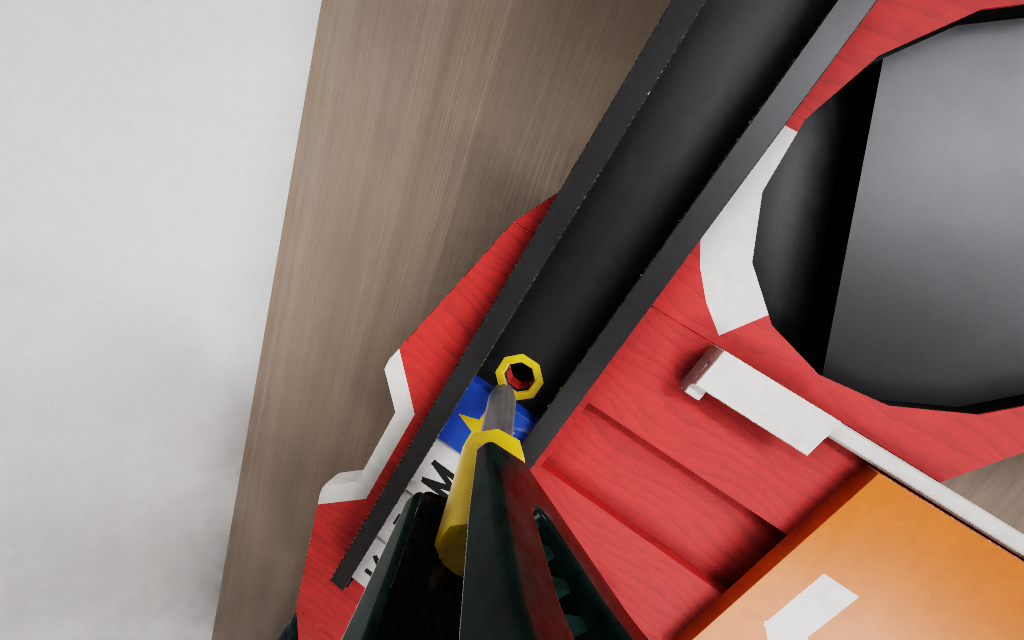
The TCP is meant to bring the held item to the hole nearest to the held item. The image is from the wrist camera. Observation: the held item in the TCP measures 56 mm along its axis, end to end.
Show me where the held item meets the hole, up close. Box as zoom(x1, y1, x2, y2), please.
zoom(450, 350, 560, 460)
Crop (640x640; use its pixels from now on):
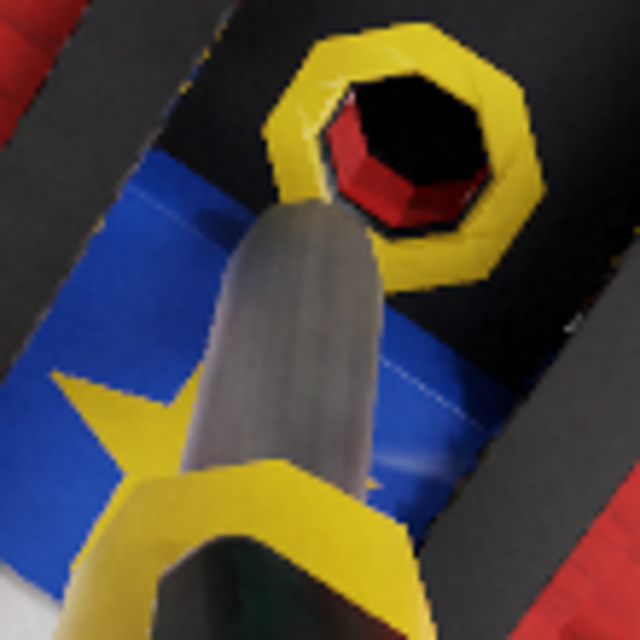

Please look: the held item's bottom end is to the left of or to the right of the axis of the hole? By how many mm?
3.8 mm left

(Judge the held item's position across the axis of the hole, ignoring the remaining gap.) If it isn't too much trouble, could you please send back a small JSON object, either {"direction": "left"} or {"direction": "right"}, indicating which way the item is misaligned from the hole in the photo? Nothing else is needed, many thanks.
{"direction": "left"}

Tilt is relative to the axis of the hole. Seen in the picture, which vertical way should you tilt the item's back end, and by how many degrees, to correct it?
Up, 10.6°

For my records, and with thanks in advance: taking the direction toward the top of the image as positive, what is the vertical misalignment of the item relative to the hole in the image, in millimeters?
-2.6 mm

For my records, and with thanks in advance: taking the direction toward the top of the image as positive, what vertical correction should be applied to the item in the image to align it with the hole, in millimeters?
+2.6 mm

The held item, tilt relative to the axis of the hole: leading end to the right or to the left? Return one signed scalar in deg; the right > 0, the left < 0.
-9.0

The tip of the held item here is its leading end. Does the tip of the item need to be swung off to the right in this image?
Yes.
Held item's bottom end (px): (310, 248)
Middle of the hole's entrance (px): (402, 159)
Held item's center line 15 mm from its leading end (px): (286, 400)
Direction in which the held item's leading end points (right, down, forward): [0.06, -0.33, 0.94]
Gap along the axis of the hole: 10.0 mm
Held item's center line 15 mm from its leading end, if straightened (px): (242, 351)
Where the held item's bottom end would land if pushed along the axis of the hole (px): (346, 192)
